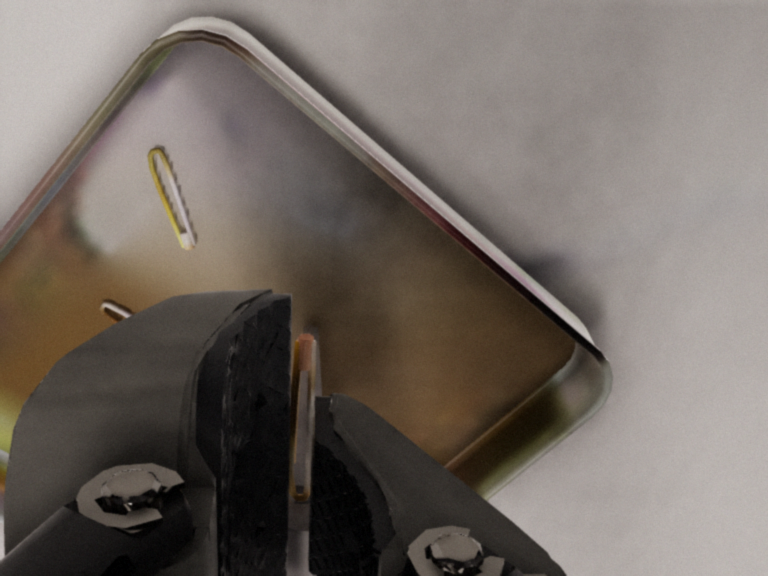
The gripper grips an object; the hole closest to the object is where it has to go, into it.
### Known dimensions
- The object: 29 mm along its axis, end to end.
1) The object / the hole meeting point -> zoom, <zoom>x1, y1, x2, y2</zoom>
<zoom>160, 330, 380, 550</zoom>
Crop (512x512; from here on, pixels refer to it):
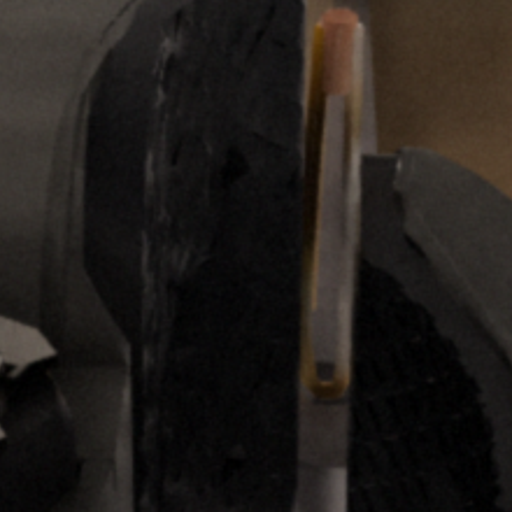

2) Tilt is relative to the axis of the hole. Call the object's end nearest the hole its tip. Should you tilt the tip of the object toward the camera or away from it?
away

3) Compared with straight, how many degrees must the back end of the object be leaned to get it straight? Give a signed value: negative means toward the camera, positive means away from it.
-8°

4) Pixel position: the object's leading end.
(324, 398)

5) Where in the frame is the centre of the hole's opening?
(351, 383)

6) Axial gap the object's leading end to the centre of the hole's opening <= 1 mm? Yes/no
yes

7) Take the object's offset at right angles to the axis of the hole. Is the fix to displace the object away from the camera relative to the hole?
Yes

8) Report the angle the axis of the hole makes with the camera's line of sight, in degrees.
46°

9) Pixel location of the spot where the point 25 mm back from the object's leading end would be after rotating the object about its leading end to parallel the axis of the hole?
(341, 99)

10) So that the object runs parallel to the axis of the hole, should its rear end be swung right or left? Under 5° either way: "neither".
neither

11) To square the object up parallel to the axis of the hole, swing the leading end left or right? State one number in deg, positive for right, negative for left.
-1

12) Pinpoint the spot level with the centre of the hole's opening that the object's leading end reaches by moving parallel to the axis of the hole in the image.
(324, 400)

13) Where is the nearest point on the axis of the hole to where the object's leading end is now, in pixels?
(351, 381)

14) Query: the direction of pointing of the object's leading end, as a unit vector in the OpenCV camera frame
[-0.07, 0.92, 0.37]

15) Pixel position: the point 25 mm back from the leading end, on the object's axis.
(338, 71)
